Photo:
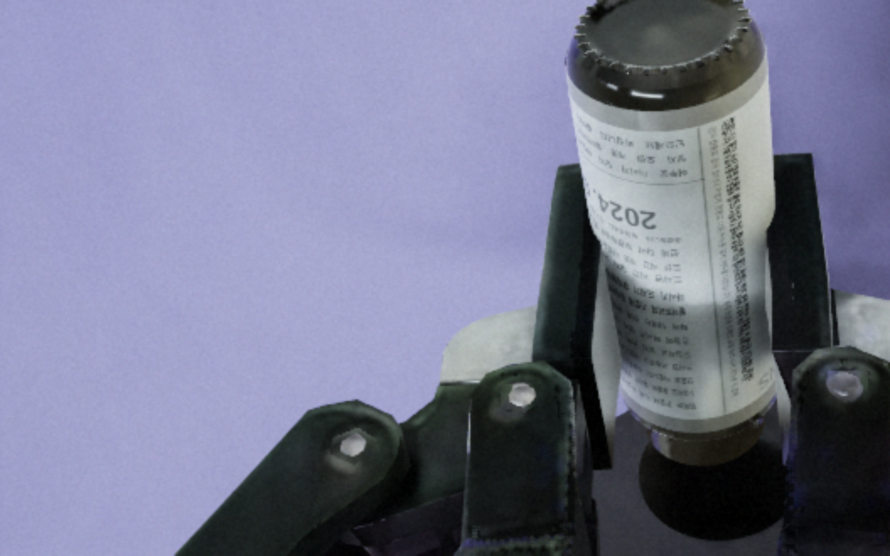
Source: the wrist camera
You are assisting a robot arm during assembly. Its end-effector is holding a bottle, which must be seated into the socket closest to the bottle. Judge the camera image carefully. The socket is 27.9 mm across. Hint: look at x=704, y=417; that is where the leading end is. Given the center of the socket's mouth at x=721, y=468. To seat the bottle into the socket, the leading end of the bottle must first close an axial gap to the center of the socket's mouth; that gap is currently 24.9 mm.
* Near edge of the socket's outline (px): x=731, y=539

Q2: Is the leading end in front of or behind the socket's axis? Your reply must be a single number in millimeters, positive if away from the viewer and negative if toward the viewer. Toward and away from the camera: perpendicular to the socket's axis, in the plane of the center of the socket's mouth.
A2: -9.4
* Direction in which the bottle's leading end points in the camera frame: [0.10, 0.78, 0.61]
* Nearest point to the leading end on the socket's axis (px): x=708, y=368
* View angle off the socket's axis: 38 degrees
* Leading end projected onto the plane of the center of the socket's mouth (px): x=718, y=517
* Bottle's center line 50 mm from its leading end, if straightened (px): x=668, y=159

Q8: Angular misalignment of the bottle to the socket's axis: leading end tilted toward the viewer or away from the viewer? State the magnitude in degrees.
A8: Toward, 1 degree

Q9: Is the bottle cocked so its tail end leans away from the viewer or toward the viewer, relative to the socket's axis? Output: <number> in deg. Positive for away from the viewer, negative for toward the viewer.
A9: 1
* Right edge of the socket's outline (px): x=804, y=458
